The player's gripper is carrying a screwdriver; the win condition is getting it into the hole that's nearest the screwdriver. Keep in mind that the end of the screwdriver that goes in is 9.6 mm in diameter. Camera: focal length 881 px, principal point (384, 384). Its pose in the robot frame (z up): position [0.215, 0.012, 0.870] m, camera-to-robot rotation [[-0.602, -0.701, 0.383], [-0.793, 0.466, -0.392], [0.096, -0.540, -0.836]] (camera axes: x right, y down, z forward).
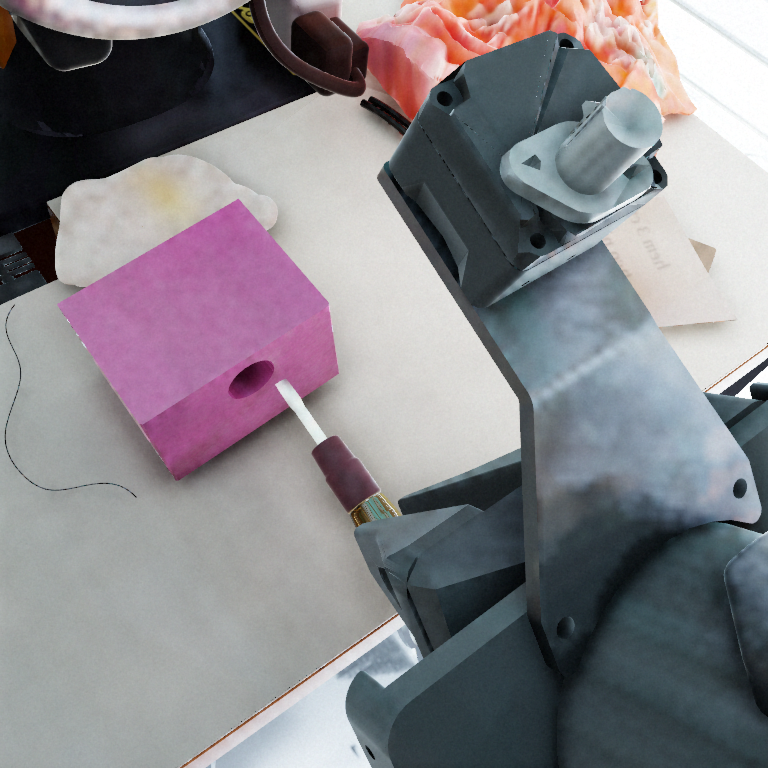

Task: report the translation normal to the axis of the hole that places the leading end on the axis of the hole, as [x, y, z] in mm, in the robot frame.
[0.0, 8.1, 4.9]

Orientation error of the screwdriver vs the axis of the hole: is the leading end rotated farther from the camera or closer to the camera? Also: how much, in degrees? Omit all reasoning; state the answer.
9° closer

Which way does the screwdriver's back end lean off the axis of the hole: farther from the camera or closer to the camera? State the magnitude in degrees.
9° farther

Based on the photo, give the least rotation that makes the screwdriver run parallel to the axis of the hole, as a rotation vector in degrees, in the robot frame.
[0, 10, 0]

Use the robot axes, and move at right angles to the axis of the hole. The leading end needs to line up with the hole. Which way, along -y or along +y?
+y

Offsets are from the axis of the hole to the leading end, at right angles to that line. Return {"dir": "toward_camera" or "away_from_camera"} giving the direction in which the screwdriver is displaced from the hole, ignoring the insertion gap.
{"dir": "away_from_camera"}

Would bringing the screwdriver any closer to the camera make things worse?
No

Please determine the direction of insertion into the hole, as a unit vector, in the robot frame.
[1.00, 0.00, 0.00]

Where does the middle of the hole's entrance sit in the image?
(251, 379)

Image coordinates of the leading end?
(280, 381)

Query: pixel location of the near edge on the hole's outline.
(243, 369)

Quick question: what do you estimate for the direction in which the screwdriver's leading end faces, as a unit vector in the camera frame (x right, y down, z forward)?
[-0.57, -0.79, 0.23]

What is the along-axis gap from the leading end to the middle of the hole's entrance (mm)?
2.2

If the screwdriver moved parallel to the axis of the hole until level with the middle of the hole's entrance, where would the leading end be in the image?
(276, 375)

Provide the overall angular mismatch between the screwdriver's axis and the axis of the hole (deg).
10
